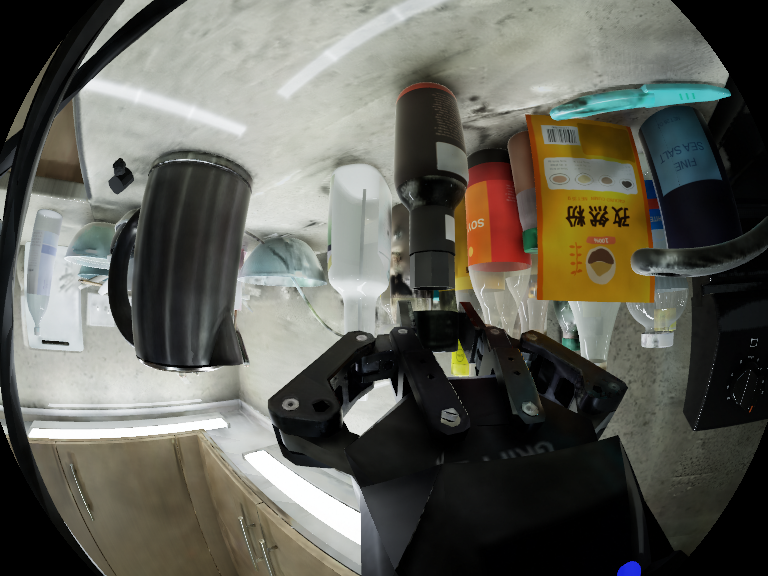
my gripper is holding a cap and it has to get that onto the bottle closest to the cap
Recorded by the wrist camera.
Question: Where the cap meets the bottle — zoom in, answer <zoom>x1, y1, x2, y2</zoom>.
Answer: <zoom>390, 280, 490, 380</zoom>
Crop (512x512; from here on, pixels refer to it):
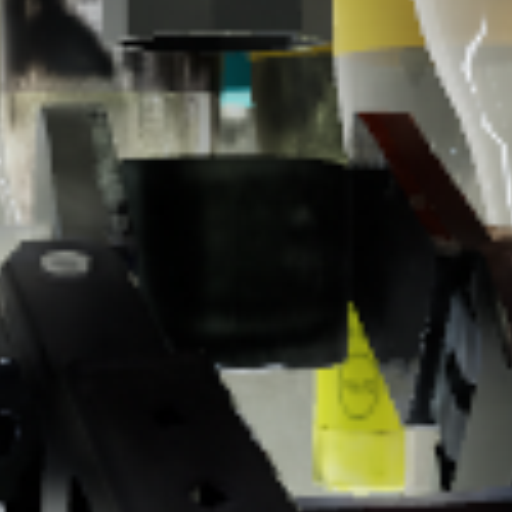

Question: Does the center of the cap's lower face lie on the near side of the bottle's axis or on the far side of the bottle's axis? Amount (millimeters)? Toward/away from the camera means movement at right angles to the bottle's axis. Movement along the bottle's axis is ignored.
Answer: Hard to tell from this view: somewhere between 18 mm to the near side and 11 mm to the far side. A closer look or another angle would help.

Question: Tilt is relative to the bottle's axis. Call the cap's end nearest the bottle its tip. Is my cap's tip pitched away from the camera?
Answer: Yes.

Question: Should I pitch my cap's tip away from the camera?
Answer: No.

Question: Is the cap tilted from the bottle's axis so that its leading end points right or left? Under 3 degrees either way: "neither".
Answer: neither
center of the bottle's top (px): (217, 43)
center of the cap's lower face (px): (215, 168)
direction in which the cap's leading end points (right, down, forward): [0.01, -0.98, 0.18]
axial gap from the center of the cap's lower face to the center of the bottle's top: 15 mm
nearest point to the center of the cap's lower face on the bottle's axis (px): (217, 168)
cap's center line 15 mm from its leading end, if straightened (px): (214, 290)
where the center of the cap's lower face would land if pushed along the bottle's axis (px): (215, 43)
